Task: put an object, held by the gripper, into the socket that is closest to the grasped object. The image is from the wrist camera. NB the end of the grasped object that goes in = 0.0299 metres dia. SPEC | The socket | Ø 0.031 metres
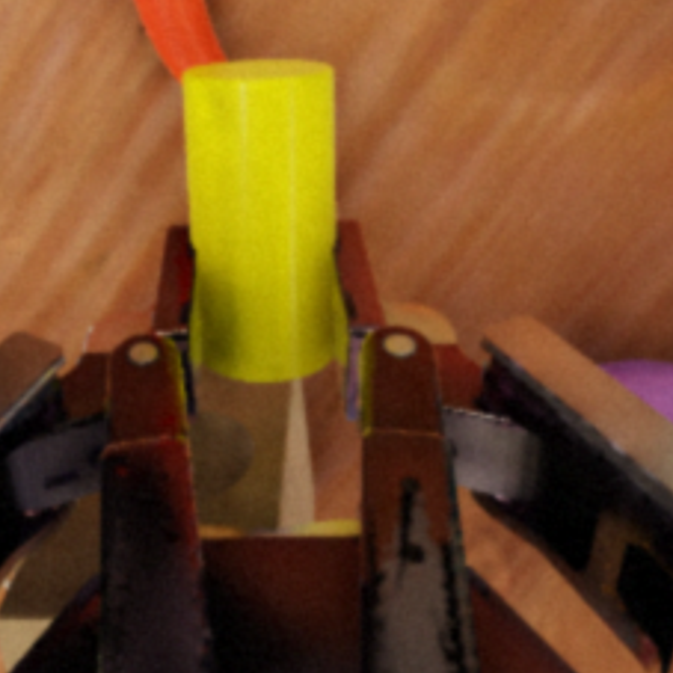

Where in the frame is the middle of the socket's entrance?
(183, 455)
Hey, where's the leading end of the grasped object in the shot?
(267, 347)
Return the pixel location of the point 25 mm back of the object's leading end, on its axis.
(263, 235)
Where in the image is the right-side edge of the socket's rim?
(254, 443)
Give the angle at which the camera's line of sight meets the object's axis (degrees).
63
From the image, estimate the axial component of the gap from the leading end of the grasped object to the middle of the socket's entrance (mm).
21.9
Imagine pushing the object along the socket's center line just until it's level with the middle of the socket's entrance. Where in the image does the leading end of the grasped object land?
(278, 435)
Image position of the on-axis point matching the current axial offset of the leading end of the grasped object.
(168, 366)
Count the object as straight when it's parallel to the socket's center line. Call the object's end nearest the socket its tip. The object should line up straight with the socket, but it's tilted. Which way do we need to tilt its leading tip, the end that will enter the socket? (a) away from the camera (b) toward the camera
a
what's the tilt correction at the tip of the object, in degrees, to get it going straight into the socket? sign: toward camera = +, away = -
-3°
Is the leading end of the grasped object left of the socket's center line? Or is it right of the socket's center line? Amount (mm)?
21.0 mm right
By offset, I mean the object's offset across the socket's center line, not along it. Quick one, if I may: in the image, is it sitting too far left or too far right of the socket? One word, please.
right
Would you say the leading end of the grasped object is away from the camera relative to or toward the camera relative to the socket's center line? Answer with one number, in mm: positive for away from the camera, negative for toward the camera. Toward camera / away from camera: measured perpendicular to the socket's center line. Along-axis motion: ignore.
+1.2
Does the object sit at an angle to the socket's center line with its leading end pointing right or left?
Left
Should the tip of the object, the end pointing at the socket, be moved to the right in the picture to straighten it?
Yes
